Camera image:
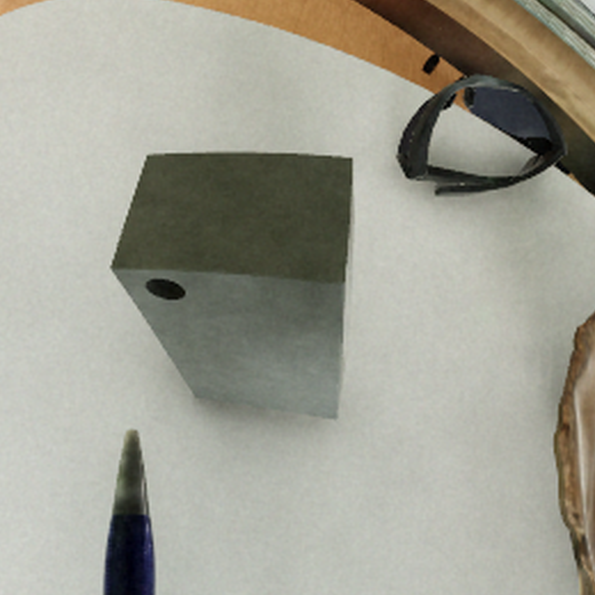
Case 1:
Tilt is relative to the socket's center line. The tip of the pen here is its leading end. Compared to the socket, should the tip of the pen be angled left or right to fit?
Right.
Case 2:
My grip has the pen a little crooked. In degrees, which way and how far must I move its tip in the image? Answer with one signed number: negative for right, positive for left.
-13°
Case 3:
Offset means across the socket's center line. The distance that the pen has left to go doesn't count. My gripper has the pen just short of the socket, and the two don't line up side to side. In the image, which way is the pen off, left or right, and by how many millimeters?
Right, 0.8 mm
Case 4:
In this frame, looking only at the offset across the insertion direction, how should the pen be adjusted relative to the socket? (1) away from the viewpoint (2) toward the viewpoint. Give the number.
2
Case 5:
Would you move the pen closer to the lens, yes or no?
Yes
